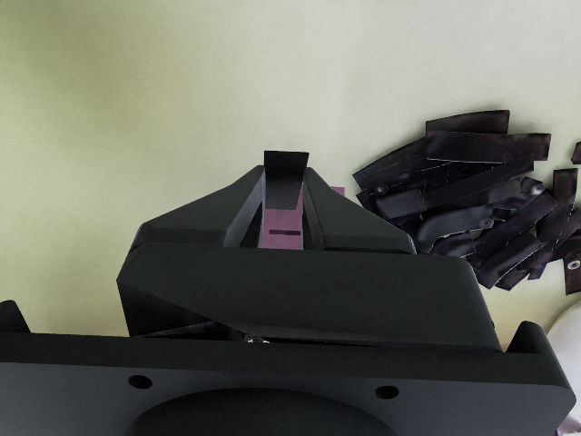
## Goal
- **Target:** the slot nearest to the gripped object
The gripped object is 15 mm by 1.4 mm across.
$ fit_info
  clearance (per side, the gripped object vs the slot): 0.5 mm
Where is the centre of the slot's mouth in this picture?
(284, 232)

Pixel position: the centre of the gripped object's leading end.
(279, 208)

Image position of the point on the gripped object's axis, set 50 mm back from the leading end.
(285, 162)

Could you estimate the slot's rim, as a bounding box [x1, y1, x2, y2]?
[268, 229, 300, 235]

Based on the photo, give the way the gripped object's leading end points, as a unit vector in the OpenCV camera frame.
[-0.06, 0.30, 0.95]

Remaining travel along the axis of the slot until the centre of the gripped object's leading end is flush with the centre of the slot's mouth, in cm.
3.02 cm

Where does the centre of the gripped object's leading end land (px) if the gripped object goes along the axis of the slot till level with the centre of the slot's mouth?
(277, 235)

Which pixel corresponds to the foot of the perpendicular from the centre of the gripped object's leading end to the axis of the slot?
(288, 205)

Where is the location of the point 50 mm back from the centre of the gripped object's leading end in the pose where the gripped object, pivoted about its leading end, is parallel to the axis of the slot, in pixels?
(285, 144)

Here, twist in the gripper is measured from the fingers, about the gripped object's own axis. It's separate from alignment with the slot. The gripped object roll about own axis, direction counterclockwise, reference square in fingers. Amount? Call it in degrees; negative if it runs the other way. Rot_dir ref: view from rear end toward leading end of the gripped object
1.3

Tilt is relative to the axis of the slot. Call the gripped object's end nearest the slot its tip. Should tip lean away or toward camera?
toward

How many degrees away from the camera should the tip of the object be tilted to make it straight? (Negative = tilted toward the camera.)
-7.9°

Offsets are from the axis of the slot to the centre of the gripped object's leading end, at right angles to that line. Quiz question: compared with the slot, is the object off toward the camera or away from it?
Toward it

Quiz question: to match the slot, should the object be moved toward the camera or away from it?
Away from it
